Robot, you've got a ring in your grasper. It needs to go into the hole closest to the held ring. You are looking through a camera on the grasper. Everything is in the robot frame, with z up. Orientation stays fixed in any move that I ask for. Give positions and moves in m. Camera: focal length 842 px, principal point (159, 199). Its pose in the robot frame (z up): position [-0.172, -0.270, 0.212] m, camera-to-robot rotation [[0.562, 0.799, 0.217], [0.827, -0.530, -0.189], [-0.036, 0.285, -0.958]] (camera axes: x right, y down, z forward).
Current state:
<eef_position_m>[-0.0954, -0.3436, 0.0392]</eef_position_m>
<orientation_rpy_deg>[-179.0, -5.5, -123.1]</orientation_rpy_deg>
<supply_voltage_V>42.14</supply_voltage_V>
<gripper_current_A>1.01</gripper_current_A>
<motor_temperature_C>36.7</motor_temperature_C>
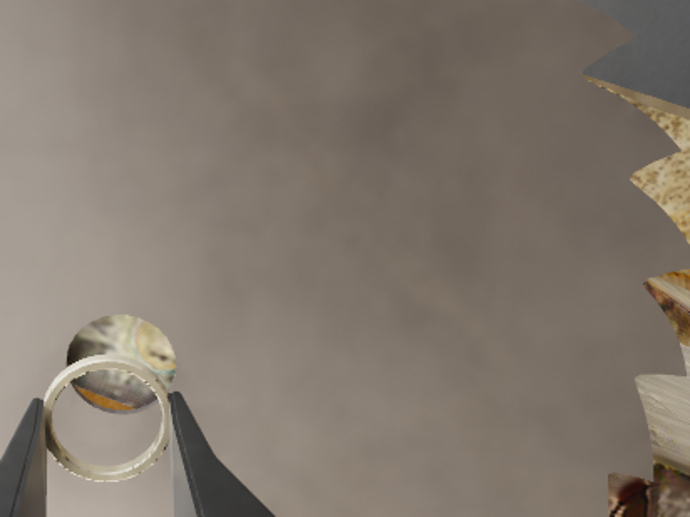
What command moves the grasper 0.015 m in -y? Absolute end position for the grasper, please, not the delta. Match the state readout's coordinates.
[-0.0954, -0.3586, 0.0392]
